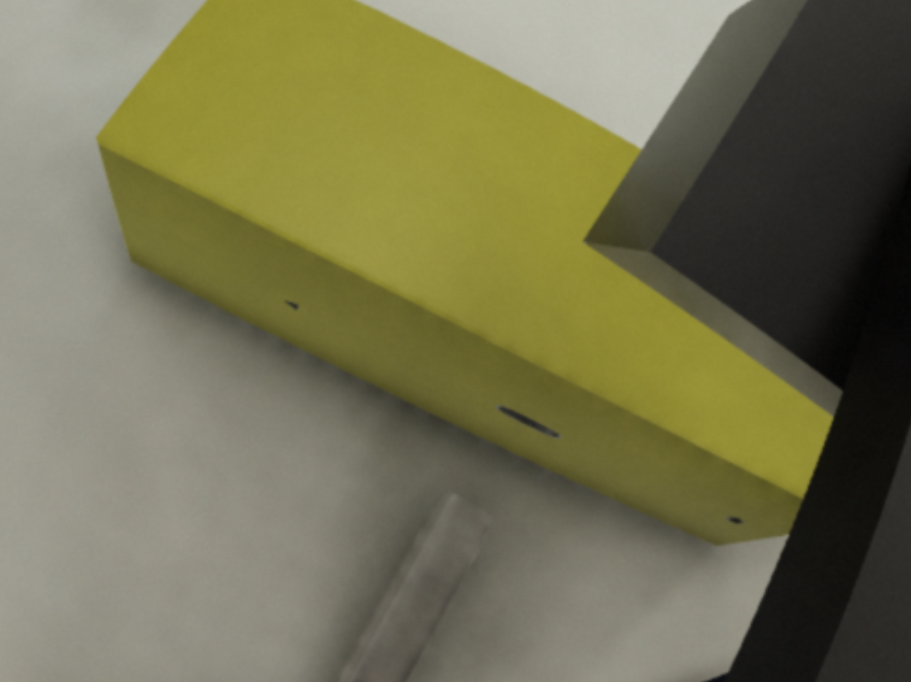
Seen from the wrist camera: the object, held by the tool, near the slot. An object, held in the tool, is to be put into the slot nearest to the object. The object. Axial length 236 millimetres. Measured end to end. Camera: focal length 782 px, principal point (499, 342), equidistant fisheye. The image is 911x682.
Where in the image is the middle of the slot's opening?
(528, 422)

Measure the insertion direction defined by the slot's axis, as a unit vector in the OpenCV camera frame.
[0.36, -0.84, 0.40]

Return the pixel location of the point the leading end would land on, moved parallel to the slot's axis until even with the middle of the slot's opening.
(504, 417)

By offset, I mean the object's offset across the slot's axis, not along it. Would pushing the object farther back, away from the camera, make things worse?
Yes

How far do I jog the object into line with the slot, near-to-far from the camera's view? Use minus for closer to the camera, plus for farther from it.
-3 mm

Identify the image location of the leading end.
(469, 503)

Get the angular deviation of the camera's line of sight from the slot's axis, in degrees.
71

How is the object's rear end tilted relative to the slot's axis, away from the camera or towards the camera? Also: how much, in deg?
2° away
